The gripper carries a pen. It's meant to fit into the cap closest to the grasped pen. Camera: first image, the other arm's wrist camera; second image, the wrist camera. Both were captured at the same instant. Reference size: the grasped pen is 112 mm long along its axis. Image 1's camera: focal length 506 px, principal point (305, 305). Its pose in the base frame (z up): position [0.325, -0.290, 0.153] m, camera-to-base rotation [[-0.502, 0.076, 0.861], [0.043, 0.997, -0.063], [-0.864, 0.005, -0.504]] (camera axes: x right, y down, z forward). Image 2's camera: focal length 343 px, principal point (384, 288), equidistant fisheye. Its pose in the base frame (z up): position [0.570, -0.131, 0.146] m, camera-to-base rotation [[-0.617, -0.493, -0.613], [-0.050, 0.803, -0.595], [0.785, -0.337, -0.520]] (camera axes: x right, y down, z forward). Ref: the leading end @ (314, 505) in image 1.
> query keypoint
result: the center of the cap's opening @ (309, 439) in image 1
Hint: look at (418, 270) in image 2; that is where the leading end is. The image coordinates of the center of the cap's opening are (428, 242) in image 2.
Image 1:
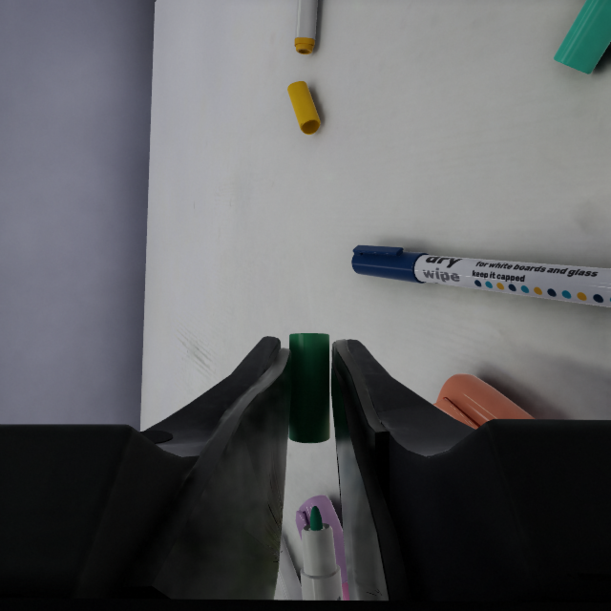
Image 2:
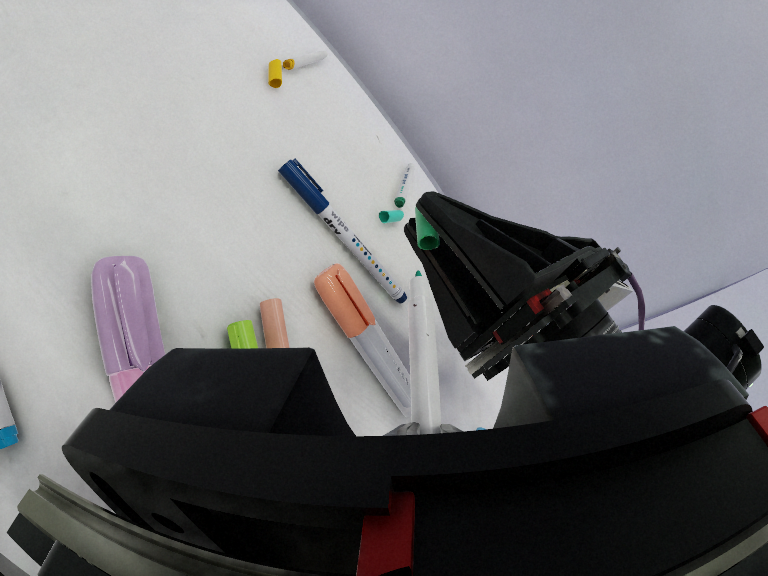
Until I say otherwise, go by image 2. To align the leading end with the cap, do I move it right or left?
right
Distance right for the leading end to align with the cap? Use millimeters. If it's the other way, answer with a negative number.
6.9
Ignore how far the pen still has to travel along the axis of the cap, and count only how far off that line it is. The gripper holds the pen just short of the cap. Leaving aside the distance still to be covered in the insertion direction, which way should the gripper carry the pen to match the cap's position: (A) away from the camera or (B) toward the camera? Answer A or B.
A
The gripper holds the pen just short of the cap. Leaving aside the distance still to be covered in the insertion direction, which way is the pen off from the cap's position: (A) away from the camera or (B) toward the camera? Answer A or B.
B
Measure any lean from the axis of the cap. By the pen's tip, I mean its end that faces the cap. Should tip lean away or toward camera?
away
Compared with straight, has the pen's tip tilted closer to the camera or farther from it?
Closer to the camera.
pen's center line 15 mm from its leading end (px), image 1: (319, 558)
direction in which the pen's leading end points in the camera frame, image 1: [-0.09, -0.99, 0.13]
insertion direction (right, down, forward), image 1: [0.00, -1.00, 0.09]
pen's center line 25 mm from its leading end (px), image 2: (421, 315)
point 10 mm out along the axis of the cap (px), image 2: (430, 256)
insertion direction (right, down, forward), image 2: [0.01, -0.78, 0.62]
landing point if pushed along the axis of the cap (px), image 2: (415, 241)
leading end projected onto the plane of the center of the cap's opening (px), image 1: (314, 435)
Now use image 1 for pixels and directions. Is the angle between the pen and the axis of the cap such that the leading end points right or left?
left
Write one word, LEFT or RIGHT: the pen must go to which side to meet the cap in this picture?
LEFT
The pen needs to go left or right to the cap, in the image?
Left
